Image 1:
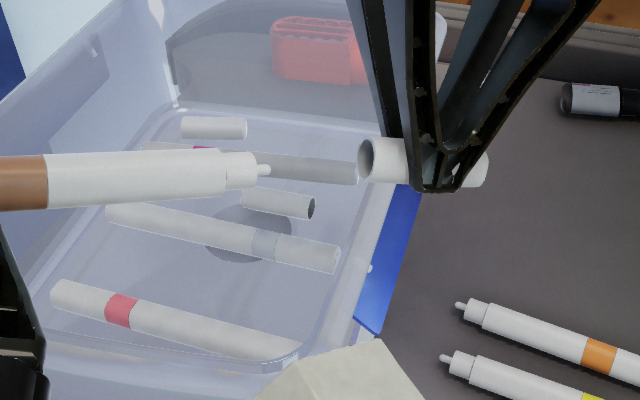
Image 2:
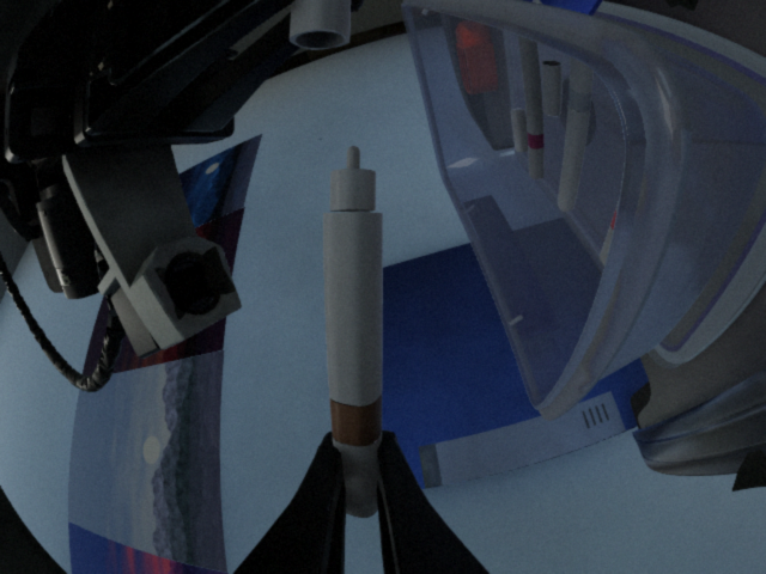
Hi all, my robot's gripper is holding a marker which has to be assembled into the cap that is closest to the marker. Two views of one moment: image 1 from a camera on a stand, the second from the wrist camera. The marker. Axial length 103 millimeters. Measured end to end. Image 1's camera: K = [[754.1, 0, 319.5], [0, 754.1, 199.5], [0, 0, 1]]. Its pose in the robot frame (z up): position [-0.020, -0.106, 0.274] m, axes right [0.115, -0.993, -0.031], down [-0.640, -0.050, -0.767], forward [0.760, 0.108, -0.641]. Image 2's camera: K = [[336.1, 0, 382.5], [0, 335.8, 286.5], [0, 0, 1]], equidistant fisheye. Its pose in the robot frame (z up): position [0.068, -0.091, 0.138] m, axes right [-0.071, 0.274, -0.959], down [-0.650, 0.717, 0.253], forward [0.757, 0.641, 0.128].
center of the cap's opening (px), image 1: x=365, y=158
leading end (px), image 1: x=270, y=169
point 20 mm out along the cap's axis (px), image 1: x=298, y=154
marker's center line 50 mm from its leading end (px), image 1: x=87, y=179
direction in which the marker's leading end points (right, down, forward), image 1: [0.88, -0.07, 0.47]
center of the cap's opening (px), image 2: x=319, y=40
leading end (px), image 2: x=353, y=145
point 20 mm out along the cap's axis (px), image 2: x=318, y=121
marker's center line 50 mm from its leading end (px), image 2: x=355, y=356
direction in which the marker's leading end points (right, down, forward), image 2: [0.00, -0.98, -0.18]
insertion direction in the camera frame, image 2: [0.01, -0.94, -0.35]
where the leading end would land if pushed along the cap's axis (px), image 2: x=354, y=42
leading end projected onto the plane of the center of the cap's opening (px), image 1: x=355, y=174
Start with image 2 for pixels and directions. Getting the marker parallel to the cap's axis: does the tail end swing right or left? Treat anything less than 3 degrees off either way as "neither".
neither
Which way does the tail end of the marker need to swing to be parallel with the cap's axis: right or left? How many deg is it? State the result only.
right, 1.1 degrees
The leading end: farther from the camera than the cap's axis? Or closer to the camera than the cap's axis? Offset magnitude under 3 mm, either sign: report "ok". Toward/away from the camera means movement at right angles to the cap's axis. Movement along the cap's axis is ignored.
ok
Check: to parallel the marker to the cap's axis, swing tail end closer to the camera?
no
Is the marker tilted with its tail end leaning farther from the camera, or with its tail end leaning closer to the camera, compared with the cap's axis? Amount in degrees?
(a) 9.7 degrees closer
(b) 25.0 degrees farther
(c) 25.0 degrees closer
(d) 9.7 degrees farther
a
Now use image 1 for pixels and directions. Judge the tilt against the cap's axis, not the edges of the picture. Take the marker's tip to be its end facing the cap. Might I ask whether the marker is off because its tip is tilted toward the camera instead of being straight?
No
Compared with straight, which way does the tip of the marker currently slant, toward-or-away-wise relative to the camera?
Away from the camera
